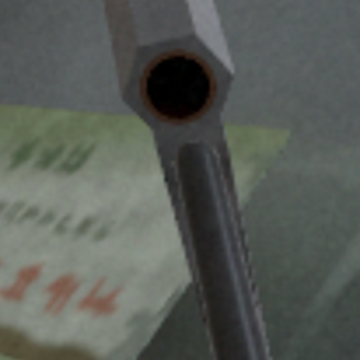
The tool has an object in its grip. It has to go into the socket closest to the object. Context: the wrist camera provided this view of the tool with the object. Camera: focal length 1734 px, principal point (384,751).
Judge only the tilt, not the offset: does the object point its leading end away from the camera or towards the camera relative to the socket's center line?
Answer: Towards
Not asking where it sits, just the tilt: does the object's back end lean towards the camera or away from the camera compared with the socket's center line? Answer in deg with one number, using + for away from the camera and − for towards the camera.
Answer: 12
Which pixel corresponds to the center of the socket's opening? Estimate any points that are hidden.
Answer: (178,87)
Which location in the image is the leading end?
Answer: (194,152)
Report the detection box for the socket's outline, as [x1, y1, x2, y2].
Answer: [146, 56, 209, 118]
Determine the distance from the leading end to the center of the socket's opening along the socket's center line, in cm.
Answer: 1.48
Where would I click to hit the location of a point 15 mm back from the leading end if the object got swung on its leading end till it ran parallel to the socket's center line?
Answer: (212,230)
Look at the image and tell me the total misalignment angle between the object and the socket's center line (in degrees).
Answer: 12
